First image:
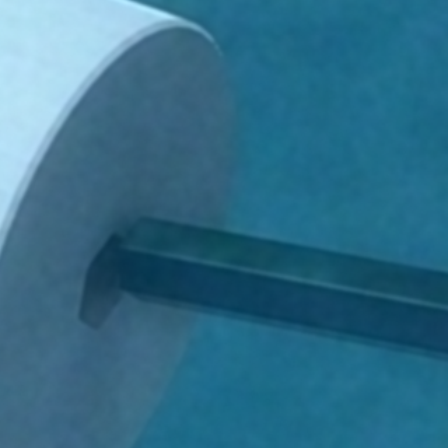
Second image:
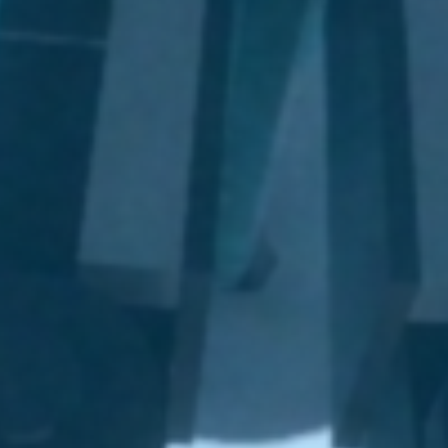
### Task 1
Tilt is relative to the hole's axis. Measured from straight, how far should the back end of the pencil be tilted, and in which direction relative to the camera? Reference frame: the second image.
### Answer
13°, away from the camera

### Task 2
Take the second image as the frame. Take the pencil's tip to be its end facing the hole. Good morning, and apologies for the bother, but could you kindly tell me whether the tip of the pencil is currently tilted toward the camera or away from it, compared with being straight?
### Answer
Away

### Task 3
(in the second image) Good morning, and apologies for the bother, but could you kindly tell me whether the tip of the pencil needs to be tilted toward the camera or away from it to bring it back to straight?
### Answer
Toward

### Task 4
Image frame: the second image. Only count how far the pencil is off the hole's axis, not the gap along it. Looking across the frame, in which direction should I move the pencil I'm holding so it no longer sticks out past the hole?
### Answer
To the right.

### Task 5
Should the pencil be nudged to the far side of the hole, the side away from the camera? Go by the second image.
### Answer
Yes

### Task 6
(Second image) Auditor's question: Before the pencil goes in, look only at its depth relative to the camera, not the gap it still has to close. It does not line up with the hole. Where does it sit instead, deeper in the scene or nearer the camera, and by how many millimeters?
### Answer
Nearer the camera, 1.8 mm

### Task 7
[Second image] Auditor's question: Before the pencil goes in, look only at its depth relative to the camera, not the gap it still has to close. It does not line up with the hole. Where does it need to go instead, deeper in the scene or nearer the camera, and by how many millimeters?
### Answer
Deeper in the scene, 1.8 mm
